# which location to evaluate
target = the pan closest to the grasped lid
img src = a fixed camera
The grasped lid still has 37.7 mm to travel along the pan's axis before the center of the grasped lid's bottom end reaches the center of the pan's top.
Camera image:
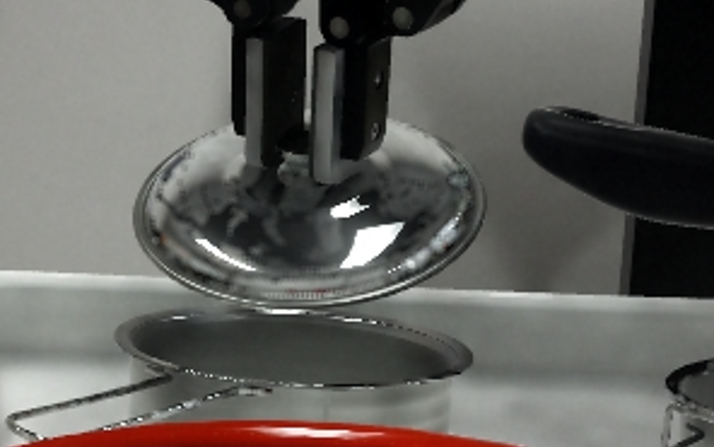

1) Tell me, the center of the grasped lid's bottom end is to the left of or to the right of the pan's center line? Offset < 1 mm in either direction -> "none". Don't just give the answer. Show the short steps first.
Lower end at (309, 210), pan at (293, 343)
Gap along the axis ≈ 37.7 mm
Pushed straight on, it lands at (300, 347)
Its miss has a component of 7.3 px right
Scale that way ≈ 3.67 px/mm
Offset = 7.3 / 3.67 = 2.0 mm
Final answer: Right
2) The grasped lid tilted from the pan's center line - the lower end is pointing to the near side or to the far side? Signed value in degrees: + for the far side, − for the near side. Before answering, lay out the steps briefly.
If it were straight, the grasped lid would be seen about 80° from end-on
It's seen about 56° from end-on
Its back end leans 80 - 56 = 24° to the near side, so its lower end points to the far side
Final answer: 24
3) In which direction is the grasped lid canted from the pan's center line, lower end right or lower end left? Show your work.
Lower end at (309, 210)
20 mm back along its center line: (305, 147)
If it were straight, that would be at (314, 136)
The difference has a component of 8.1 px left
At about 3.75 px/mm, that's 8.1 / 3.75 = 2.2 mm
Its back end leans asin(2.2 / 20) = 6° that way, so its lower end points right
Final answer: Right
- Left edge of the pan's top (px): (112, 331)
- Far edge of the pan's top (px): (296, 305)
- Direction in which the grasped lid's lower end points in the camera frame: [0.05, 0.80, 0.60]
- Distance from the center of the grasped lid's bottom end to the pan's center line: 4.8 mm
